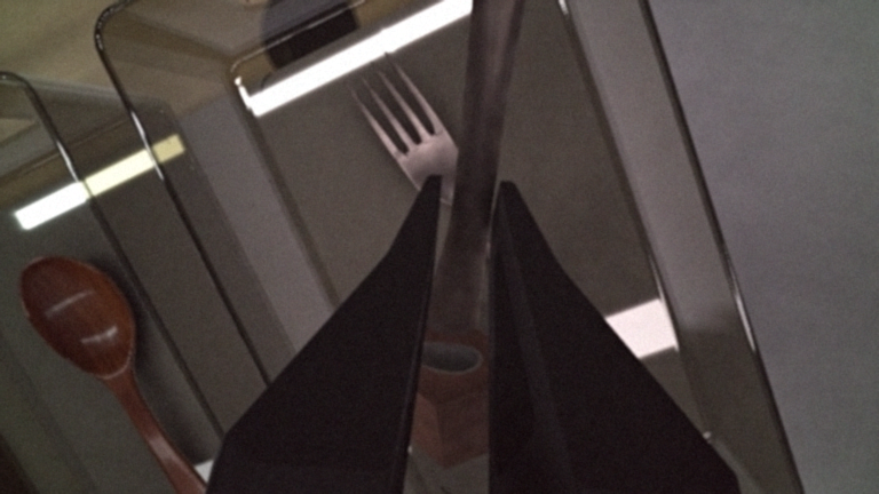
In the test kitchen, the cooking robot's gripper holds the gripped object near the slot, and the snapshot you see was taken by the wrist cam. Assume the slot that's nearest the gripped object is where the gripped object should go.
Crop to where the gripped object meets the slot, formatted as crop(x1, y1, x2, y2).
crop(310, 180, 560, 430)
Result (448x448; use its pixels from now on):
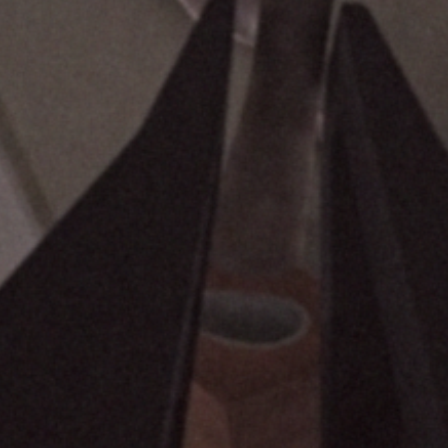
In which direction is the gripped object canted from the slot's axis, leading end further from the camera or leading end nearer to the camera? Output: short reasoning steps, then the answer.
Leading end at [247, 273]
50 mm back along its center line: [270, 95]
If it were straight, that would be at [229, 75]
The difference has a component of 21.7 px nearer to the camera
At about 4.57 px/mm, that's 21.7 / 4.57 = 4.7 mm
Its tail end leans asin(4.7 / 50) = 5° that way, so its leading end points further from the camera
=> Further
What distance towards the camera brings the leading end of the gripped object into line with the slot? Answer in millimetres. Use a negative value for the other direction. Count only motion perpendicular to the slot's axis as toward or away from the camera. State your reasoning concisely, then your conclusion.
Leading end at [247, 273], slot at [244, 318]
Gap along the axis ≈ 5.3 mm
Pushed straight in, it lands at [249, 289]
Its miss has a component of 27.8 px further from the camera
Scale that way ≈ 4.46 px/mm
Offset = 27.8 / 4.46 = 6.2 mm
=> 6.2
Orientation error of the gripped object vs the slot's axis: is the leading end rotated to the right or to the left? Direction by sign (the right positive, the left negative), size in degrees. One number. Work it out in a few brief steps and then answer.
Leading end at [247, 273]
50 mm back along its center line: [270, 95]
If it were straight, that would be at [229, 75]
The difference has a component of 38.9 px to the right
At about 6.82 px/mm, that's 38.9 / 6.82 = 5.7 mm
Its tail end leans asin(5.7 / 50) = 7° that way, so its leading end points to the left
=> -7
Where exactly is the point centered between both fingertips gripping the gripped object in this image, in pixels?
[284, 28]
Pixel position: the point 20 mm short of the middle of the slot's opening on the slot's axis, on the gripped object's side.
[237, 253]
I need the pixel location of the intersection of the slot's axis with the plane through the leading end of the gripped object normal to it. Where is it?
[242, 302]
